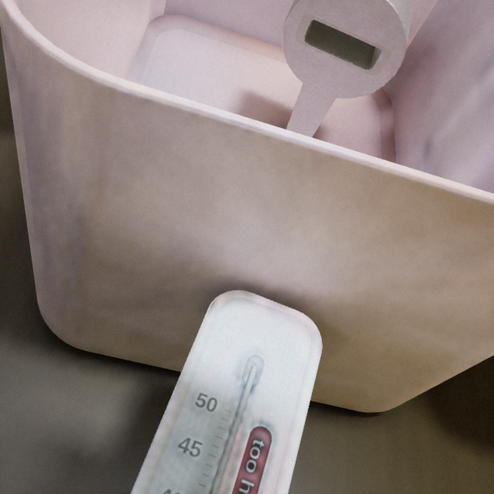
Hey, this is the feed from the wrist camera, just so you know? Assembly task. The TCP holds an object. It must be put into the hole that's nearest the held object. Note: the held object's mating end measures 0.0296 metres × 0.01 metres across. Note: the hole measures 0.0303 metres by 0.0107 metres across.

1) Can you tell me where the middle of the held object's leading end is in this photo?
(270, 309)
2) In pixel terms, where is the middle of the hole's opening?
(341, 45)
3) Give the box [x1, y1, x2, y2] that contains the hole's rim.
[302, 18, 382, 72]
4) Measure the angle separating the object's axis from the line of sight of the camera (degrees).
57 degrees
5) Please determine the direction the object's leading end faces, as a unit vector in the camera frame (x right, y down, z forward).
[0.29, -0.73, 0.62]
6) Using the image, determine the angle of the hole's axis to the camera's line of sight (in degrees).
30 degrees
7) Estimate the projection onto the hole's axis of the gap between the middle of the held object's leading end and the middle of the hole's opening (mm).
124.9 mm
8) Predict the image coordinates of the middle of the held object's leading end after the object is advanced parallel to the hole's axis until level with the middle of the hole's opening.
(349, 53)
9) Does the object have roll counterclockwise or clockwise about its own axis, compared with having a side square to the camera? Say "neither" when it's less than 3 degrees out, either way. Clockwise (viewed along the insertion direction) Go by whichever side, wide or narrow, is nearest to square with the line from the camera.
Clockwise
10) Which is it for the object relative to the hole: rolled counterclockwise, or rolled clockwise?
Counterclockwise
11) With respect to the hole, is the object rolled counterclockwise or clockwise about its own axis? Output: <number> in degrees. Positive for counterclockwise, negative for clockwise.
3
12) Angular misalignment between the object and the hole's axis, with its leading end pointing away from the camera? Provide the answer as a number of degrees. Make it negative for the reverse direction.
1
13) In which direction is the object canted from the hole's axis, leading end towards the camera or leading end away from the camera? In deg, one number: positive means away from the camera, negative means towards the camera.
1
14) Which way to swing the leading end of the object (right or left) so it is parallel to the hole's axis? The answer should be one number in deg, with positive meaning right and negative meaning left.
-1
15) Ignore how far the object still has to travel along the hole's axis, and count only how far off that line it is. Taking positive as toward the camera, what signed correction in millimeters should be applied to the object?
+2.3 mm
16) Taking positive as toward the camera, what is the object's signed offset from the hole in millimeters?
-2.3 mm
